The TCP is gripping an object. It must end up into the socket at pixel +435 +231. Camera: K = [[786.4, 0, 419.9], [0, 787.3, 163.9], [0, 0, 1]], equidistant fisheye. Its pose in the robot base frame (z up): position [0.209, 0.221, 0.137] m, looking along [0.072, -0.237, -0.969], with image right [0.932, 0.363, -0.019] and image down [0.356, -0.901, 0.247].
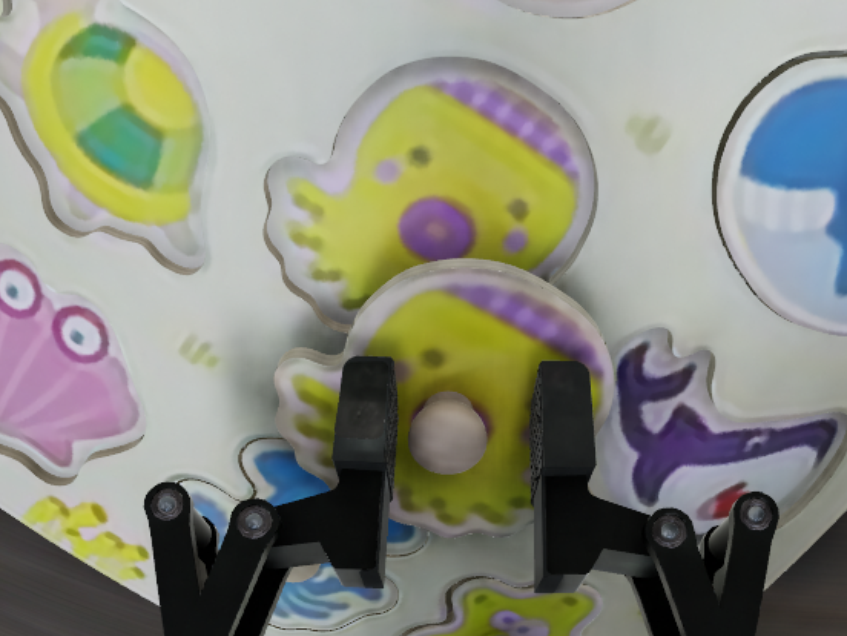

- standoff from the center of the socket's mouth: 12.6 mm

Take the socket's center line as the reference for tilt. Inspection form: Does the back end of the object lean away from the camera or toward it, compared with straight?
The back end leans 3.3° away from the camera.

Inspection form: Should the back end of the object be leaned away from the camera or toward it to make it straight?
The back end should be leaned 3.3° toward the camera.

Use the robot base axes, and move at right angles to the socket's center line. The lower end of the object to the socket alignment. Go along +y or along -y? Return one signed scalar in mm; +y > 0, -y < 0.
26.9
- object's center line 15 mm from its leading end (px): [445, 467]

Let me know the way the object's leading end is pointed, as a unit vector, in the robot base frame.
[0.01, 0.07, -1.00]

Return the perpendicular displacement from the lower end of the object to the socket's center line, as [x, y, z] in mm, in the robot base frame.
[-12.9, 26.9, 0.0]

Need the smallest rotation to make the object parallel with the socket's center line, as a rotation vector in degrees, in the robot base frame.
[-4, 0, 0]

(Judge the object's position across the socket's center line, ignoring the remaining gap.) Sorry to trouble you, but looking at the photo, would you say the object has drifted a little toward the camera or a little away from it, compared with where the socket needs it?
away

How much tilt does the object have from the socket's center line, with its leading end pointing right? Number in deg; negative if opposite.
1.7
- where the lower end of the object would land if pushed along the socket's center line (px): [446, 378]
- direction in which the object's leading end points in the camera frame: [0.05, -0.30, 0.95]
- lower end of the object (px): [447, 413]
